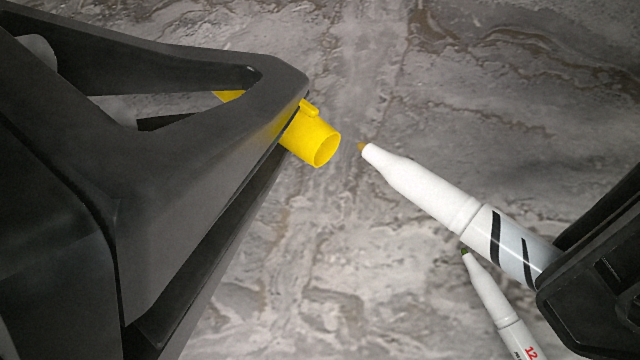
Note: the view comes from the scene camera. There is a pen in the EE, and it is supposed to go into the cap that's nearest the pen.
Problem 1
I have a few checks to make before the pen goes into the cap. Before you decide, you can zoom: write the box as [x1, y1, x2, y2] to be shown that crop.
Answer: [270, 50, 460, 240]
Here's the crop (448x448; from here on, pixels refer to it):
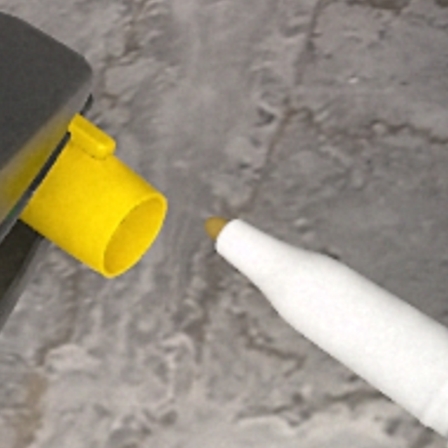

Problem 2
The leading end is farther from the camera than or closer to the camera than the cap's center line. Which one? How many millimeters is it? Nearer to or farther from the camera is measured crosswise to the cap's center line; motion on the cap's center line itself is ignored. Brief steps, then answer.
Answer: Leading end at (206, 220), cap at (134, 236)
Gap along the axis ≈ 6.4 mm
Pushed straight in, it lands at (159, 188)
Its miss has a component of 7.5 px closer to the camera
Scale that way ≈ 3.65 px/mm
Offset = 7.5 / 3.65 = 2.1 mm
So: closer, 2.1 mm

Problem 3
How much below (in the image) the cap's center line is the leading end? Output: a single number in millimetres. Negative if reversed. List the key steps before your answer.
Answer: Leading end at (206, 220), cap at (134, 236)
Gap along the axis ≈ 6.4 mm
Pushed straight in, it lands at (159, 188)
Its miss has a component of 53.8 px up in the image
Scale that way ≈ 9.33 px/mm
Offset = 53.8 / 9.33 = 5.8 mm
So: -5.8
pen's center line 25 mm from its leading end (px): (409, 357)
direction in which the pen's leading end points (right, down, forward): [-0.74, -0.55, 0.38]
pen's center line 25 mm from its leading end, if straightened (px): (408, 360)
